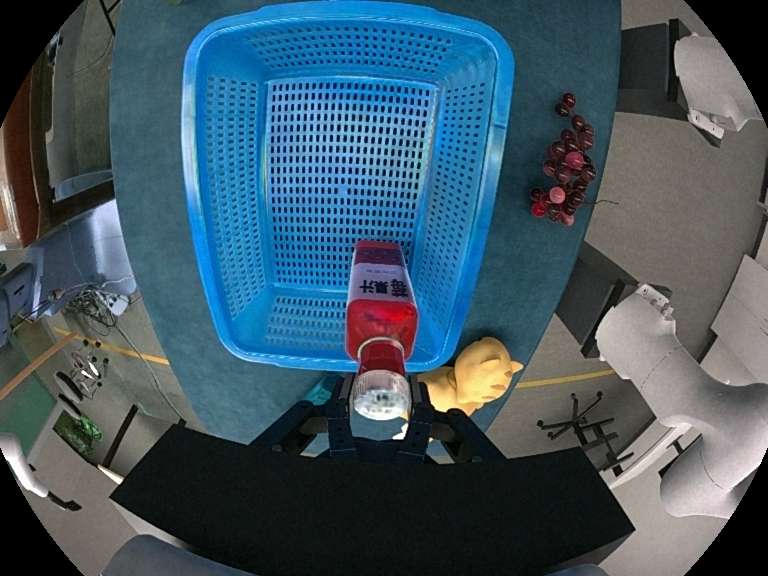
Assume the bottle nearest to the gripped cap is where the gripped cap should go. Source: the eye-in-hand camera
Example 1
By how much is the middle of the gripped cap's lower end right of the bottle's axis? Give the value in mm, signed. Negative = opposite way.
-0.9
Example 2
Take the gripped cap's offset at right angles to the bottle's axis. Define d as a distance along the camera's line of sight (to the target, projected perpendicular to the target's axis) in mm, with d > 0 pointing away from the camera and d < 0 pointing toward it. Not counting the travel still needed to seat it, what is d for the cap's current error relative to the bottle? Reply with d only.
12.5
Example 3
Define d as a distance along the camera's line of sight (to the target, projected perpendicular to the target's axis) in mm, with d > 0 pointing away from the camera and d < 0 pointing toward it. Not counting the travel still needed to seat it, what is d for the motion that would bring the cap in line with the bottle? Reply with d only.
-12.5
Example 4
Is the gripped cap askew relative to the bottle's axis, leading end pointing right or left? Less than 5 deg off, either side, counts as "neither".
neither
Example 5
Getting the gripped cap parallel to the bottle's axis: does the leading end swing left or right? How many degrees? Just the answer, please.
4 deg left
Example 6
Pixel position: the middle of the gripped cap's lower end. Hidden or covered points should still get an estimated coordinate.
(381, 387)
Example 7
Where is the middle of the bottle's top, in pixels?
(381, 373)
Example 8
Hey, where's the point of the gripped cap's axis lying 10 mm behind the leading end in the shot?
(380, 398)
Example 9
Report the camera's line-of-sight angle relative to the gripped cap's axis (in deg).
52
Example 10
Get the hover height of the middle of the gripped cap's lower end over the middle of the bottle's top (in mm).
3.2
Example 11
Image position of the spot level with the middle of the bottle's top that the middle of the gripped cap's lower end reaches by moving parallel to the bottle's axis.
(381, 384)
